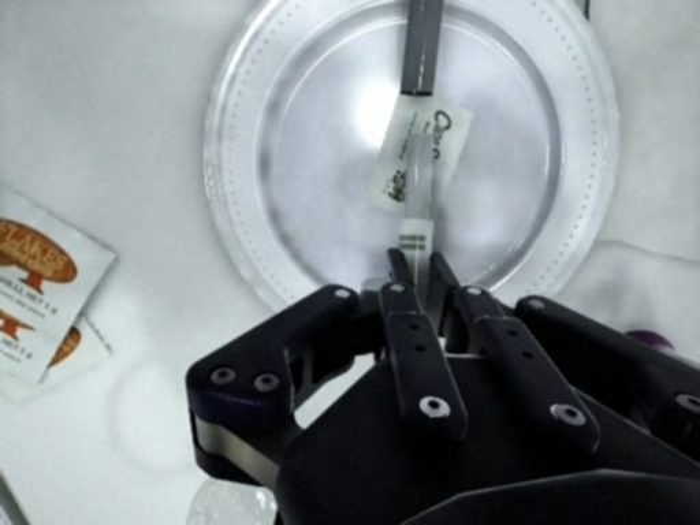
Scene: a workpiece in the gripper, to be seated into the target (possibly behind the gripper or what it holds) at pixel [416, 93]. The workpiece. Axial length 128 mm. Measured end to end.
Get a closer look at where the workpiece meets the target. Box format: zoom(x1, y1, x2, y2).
zoom(330, 20, 550, 240)
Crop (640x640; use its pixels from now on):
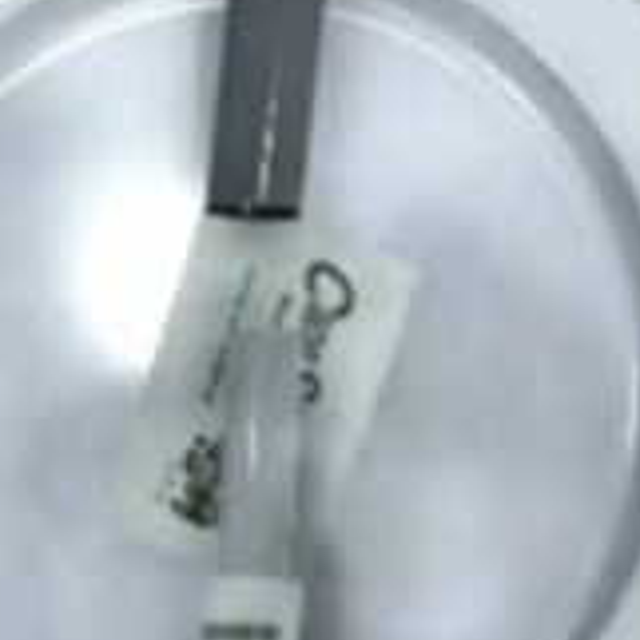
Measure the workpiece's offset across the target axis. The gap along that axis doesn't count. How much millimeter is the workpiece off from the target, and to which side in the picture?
3.8 mm to the right
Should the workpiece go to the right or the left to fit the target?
It should go to the left.
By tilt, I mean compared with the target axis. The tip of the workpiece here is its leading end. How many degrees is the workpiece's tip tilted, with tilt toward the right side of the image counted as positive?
-3°
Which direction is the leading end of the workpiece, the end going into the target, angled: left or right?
left
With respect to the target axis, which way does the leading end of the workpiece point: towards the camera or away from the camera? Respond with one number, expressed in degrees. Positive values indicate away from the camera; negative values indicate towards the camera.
15
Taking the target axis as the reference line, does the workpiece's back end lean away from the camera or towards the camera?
towards
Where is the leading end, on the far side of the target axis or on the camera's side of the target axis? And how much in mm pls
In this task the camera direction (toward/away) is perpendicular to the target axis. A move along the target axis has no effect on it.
Can't tell exactly from this view: somewhere between 14.0 mm to the camera's side and 1.0 mm to the far side. A closer look or another angle would help.
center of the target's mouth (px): x=253, y=212
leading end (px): x=264, y=338
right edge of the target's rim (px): x=301, y=214
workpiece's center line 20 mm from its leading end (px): x=257, y=473
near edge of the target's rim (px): x=253, y=204
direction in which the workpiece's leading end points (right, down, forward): [0.05, -1.00, -0.02]
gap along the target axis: 17.7 mm
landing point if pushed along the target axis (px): x=279, y=209
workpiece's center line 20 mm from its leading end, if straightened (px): x=249, y=475
